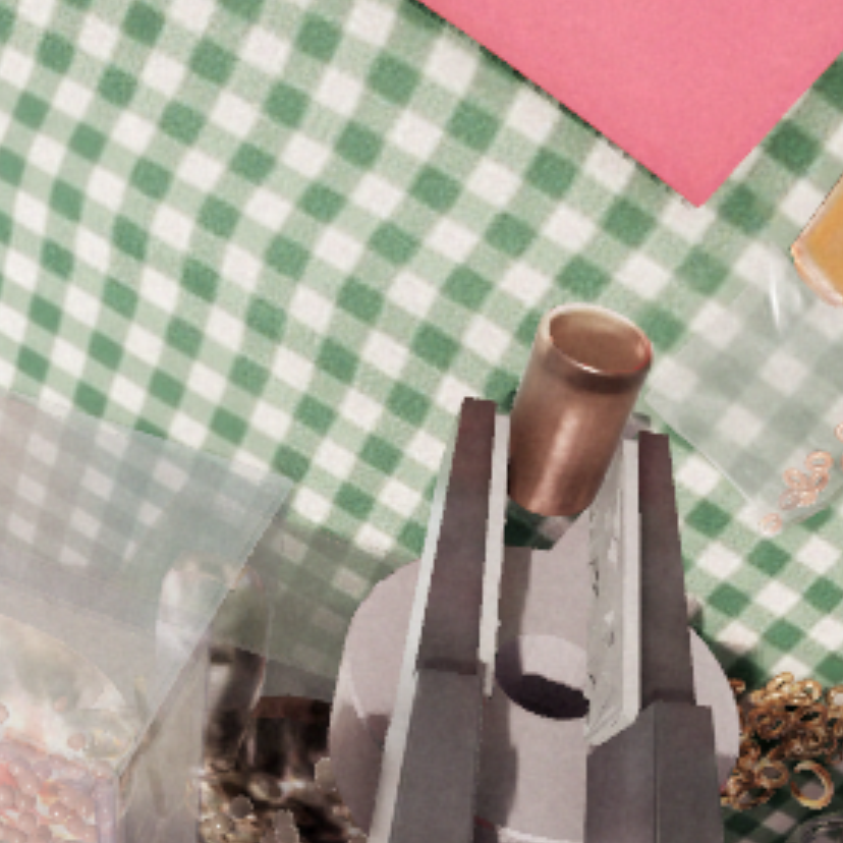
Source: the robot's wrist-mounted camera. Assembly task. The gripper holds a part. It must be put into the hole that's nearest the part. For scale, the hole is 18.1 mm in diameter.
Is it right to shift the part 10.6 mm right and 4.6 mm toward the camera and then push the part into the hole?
Not yet. Swing the part's tail end 2° left and 9° away from the camera, pivoting on its leading end. Then make that move, and guide it straight in.
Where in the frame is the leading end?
(544, 481)
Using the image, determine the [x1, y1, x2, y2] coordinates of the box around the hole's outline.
[493, 634, 606, 719]
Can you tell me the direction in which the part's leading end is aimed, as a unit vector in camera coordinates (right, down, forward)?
[-0.22, 0.69, 0.69]
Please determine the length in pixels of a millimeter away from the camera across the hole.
4.4
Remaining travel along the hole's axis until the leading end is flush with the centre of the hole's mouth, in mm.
29.8 mm
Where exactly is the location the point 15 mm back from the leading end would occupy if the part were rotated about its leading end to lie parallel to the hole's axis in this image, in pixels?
(574, 391)
